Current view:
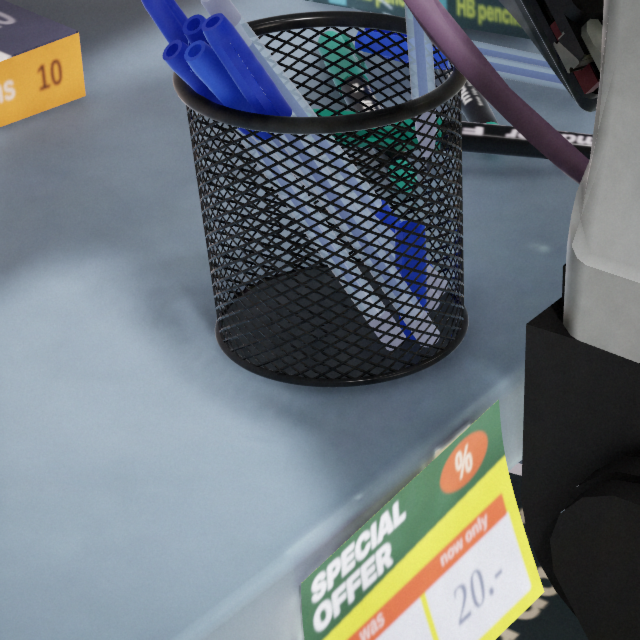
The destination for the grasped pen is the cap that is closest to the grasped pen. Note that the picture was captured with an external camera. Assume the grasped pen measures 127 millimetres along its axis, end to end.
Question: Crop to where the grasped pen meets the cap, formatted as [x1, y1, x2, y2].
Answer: [330, 90, 520, 280]
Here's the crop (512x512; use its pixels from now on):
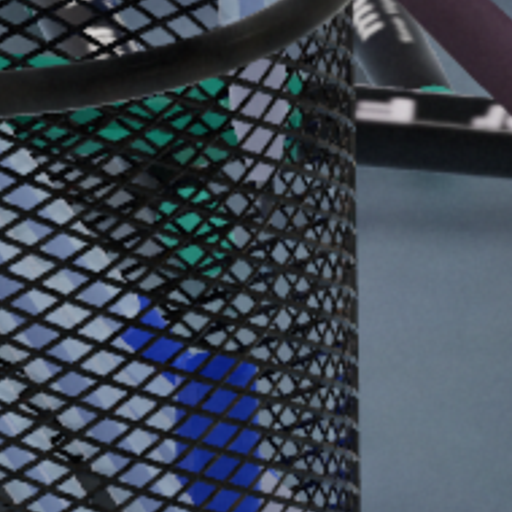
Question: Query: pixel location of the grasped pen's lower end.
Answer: (267, 223)
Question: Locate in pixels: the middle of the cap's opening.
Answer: (216, 366)
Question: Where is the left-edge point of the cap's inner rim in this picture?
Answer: (183, 367)
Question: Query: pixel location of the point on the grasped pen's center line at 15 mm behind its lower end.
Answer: (259, 104)
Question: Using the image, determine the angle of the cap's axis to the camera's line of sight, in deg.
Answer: 64
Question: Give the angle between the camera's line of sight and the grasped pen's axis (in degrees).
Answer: 68
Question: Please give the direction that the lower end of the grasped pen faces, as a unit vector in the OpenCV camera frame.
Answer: [0.09, 0.90, 0.43]
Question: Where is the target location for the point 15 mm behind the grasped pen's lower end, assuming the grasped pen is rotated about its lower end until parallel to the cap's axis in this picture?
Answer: (264, 105)
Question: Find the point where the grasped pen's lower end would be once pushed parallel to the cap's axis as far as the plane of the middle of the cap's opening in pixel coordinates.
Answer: (271, 350)
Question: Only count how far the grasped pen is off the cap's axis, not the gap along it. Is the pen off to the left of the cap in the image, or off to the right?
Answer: It's off to the right.
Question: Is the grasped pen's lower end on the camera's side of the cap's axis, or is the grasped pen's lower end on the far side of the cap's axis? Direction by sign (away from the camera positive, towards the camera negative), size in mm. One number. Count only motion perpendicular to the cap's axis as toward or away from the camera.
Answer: +3.9
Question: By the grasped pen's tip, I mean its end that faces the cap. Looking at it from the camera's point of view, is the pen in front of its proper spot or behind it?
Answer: behind
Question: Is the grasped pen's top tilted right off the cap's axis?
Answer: No
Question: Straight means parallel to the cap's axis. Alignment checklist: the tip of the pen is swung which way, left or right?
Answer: right
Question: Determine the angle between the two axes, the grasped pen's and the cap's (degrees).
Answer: 3
